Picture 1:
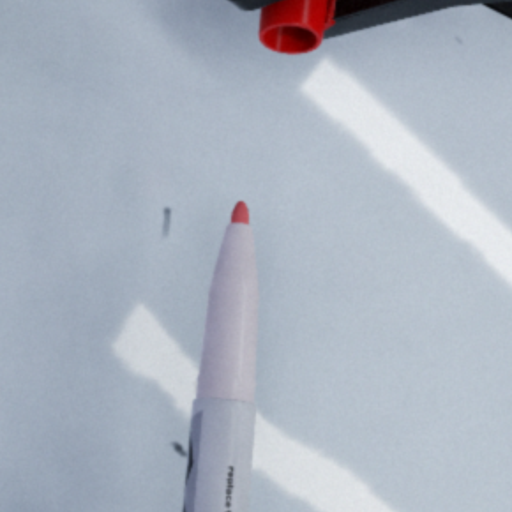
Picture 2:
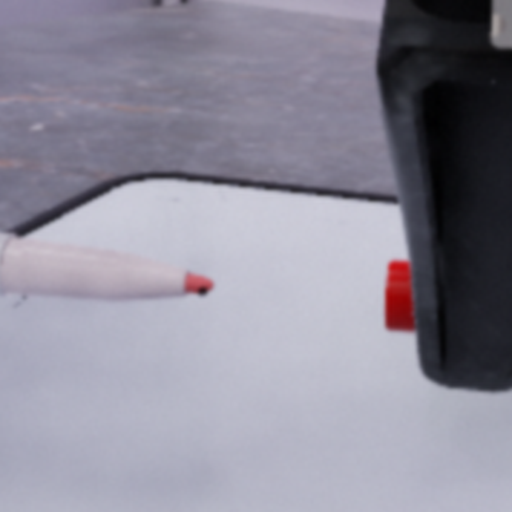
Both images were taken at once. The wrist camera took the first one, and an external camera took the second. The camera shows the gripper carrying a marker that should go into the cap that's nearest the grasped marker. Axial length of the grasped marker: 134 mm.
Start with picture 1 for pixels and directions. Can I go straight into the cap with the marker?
Not yet. Swing the marker's tail end 3 degrees away from the viewer, pivoting on its leading end. Move the marker 4.9 mm to the right. Then guide it straight in.
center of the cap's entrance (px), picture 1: [290, 39]
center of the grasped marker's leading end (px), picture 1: [241, 201]
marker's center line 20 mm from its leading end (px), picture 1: [231, 322]
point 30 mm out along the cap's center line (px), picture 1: [270, 217]
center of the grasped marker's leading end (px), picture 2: [213, 286]
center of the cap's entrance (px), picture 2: [388, 295]
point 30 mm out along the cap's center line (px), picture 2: [191, 285]
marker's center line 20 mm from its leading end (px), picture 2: [89, 274]
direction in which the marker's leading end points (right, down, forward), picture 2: [0.99, 0.09, -0.11]
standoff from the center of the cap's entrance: 27.8 mm
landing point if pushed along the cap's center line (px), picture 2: [391, 295]
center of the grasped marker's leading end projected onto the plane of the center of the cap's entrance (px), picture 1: [259, 37]
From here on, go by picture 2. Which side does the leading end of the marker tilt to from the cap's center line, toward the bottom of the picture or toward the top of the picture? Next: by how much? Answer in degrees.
down, 3 degrees
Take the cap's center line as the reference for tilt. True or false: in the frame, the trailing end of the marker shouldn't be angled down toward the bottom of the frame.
False
